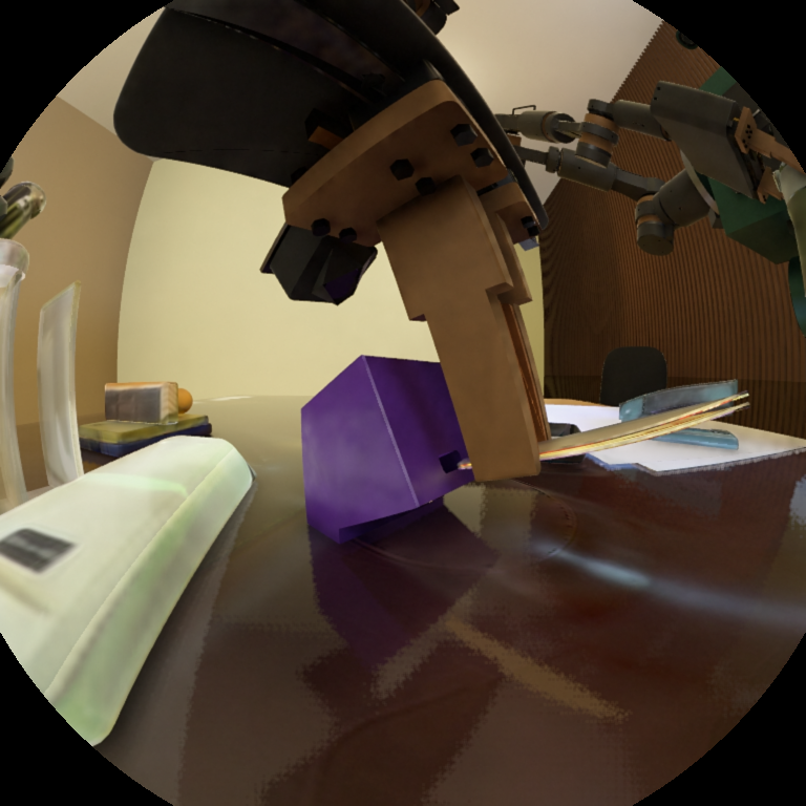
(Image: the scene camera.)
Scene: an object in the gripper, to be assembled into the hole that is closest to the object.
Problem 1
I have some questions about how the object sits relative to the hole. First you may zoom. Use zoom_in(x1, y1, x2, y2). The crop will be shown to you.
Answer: zoom_in(390, 380, 590, 580)
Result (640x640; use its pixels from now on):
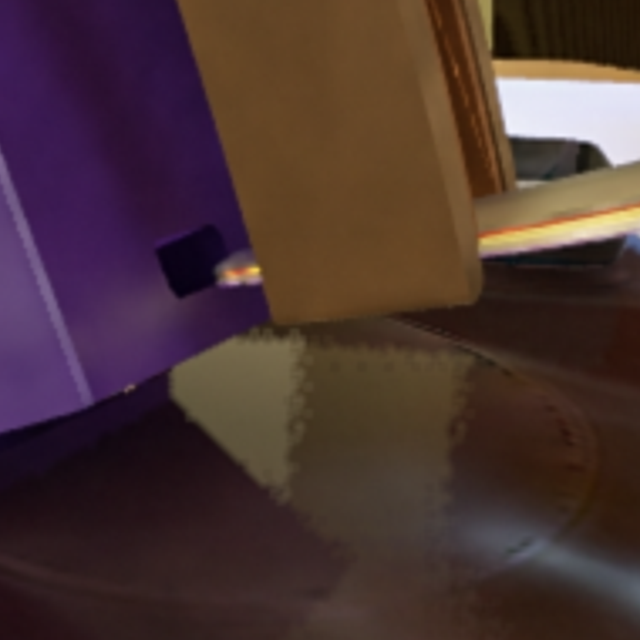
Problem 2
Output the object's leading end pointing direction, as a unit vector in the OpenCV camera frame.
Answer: [-0.74, 0.23, 0.63]
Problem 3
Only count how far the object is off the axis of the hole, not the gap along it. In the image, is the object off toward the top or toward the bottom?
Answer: Bottom
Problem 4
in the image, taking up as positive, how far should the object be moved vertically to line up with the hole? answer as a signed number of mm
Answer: +1.6 mm
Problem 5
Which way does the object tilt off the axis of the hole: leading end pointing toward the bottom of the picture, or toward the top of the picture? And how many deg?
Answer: 12° up
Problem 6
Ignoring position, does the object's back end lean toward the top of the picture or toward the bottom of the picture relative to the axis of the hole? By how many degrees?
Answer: 12° down
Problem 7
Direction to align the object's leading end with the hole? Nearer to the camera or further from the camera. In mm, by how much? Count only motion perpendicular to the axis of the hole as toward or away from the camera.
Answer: 0.3 mm further
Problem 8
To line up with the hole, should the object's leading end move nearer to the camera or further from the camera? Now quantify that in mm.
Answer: 0.3 mm further
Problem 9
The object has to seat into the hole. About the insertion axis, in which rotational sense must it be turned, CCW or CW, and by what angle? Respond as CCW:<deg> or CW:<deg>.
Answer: CW:9
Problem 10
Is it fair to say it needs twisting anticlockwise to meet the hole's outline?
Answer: No
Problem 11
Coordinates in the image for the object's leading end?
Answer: (229, 268)
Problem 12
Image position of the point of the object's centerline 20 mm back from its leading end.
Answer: (472, 227)
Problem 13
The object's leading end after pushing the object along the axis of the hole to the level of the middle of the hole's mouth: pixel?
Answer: (201, 279)
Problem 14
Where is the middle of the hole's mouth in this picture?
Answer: (196, 259)
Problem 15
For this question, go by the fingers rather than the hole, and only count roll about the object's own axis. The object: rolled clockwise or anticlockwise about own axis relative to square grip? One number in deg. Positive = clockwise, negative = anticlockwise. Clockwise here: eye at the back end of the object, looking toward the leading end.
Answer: 0
